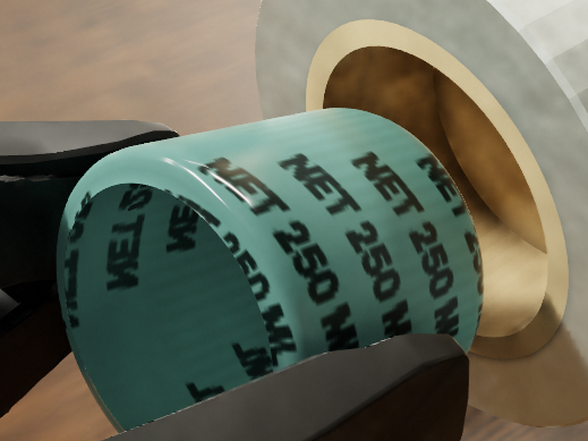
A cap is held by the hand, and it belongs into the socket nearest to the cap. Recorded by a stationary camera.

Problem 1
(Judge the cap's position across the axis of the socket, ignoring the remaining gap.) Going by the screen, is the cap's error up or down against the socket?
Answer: The error is down on the screen.
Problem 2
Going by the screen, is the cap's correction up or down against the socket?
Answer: The correction is up on the screen.
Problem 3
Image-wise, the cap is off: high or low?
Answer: Low
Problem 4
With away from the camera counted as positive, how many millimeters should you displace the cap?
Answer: -4.0 mm
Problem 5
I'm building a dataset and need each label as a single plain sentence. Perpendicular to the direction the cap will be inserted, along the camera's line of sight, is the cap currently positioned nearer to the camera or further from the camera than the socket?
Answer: It is positioned further from the camera.
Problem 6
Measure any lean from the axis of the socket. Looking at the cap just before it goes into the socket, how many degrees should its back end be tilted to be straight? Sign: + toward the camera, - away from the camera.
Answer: -16°
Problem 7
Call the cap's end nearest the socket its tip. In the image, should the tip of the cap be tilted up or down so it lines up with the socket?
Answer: up
